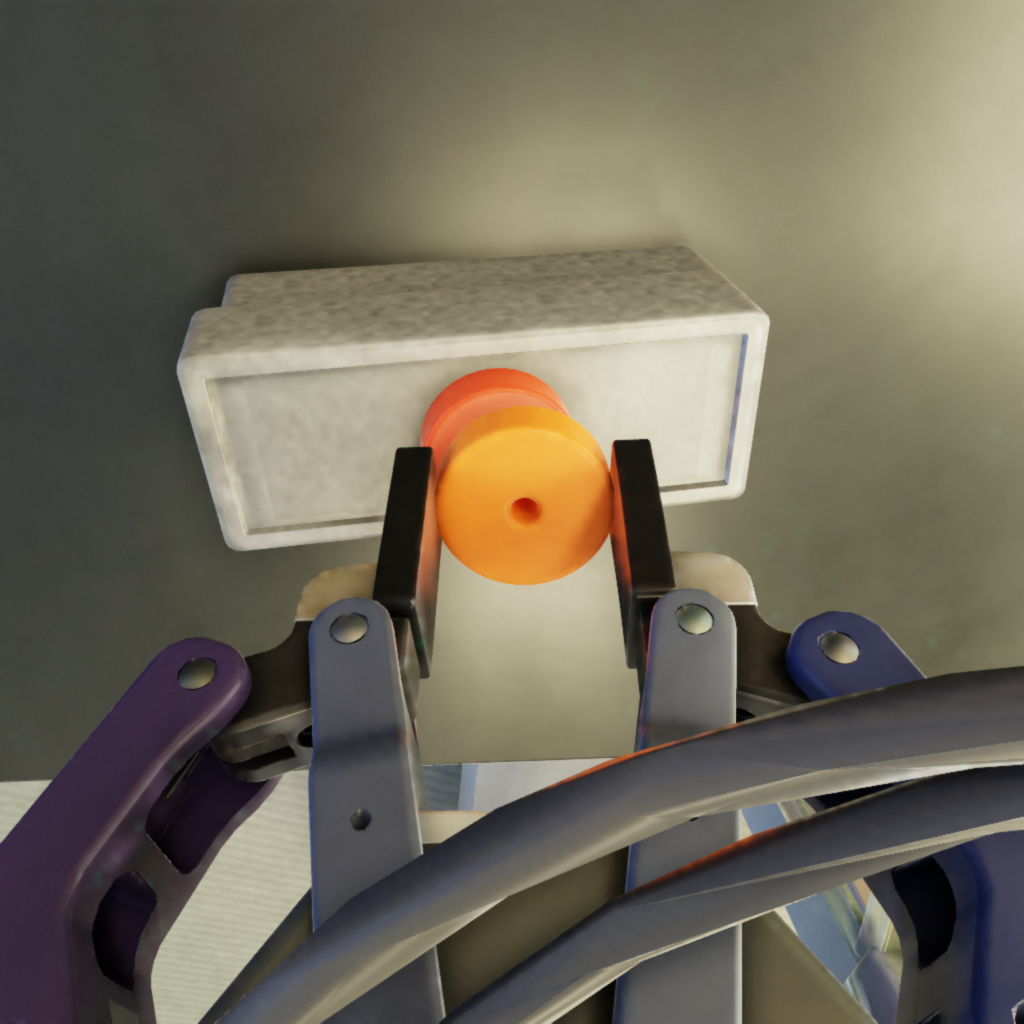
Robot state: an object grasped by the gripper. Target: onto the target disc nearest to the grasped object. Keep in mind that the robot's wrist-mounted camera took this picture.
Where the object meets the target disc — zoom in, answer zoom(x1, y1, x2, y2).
zoom(290, 260, 660, 630)
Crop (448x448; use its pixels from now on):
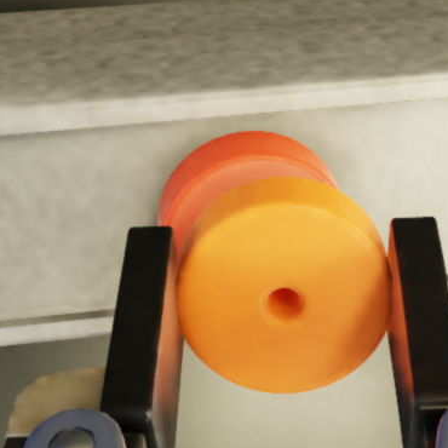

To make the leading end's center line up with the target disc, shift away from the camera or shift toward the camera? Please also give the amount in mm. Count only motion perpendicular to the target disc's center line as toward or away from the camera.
away, 1 mm

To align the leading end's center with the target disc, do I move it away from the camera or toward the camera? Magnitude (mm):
away, 1 mm

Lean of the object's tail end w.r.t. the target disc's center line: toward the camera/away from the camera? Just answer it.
toward

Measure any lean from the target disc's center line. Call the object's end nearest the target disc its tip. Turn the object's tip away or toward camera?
toward

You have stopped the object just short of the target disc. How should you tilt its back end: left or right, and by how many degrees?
Right, 7.3°
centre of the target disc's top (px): [257, 244]
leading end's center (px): [283, 271]
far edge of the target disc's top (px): [281, 321]
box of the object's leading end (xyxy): [180, 174, 386, 358]
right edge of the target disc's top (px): [350, 216]
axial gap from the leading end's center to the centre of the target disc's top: 13 mm
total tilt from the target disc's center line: 9.0°
